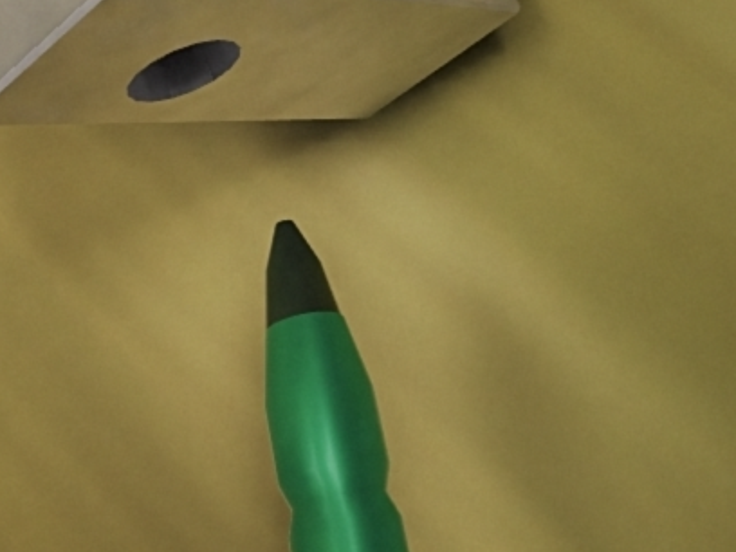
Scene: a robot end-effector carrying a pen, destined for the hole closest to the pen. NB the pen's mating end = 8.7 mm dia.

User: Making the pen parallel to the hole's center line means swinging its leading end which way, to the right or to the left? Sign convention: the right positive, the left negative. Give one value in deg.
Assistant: -11
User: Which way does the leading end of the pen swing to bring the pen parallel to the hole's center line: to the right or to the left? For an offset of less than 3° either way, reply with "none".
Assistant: left
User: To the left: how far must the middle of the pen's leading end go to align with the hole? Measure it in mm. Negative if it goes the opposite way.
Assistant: 3
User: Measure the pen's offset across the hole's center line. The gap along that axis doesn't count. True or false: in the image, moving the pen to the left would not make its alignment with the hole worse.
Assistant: True
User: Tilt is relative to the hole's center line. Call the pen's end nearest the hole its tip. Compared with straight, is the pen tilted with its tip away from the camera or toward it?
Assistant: It's tilted with its tip away from the camera.
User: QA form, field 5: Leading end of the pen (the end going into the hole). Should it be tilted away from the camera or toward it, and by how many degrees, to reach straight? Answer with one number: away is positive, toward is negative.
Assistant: -8°
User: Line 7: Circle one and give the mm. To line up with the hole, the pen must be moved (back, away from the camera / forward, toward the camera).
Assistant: Forward, toward the camera, 2 mm
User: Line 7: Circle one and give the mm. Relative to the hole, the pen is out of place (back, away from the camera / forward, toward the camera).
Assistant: Back, away from the camera, 2 mm
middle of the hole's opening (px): (184, 71)
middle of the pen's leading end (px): (284, 223)
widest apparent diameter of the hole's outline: 123 px
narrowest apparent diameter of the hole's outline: 45 px
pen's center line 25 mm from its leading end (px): (345, 529)
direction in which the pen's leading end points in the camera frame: [-0.20, -0.87, 0.45]
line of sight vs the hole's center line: 69°
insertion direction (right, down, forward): [-0.40, -0.86, 0.31]
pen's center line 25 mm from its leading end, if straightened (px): (408, 511)
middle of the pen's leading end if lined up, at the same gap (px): (251, 231)
